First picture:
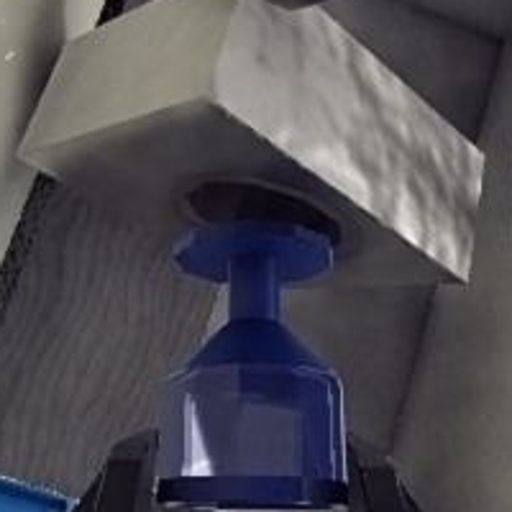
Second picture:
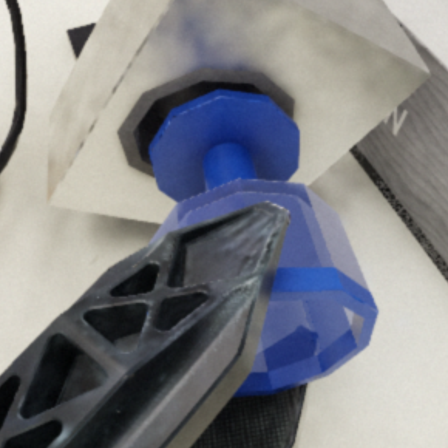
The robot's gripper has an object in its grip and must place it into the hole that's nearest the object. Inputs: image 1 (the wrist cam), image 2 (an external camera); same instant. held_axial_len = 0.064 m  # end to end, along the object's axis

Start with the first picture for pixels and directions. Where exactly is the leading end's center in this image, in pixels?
[254, 248]
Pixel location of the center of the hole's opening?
[263, 219]
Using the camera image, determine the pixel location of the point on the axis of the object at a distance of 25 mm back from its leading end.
[253, 340]
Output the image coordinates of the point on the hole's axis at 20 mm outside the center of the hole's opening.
[245, 287]
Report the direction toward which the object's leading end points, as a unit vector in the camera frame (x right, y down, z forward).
[0.02, -0.88, 0.47]
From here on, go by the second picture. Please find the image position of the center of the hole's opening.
[208, 133]
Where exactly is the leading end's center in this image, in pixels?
[225, 152]
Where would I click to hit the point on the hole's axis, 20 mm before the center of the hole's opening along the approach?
[221, 190]
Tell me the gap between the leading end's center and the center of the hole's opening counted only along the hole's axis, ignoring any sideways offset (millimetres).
8
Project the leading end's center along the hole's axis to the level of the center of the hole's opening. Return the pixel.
[220, 132]
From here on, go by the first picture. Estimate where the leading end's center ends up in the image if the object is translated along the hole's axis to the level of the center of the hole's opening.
[261, 223]
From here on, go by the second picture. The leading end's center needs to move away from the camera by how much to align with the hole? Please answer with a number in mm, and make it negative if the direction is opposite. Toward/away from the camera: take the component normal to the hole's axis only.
0
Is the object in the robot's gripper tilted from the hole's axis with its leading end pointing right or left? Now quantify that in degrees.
1 degree right
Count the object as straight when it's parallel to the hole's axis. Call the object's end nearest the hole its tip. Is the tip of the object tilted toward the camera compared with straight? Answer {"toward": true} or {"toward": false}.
{"toward": false}
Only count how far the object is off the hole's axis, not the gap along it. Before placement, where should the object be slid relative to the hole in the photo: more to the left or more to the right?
It should be slid more to the left.
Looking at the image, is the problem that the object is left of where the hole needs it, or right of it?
It's right of it.
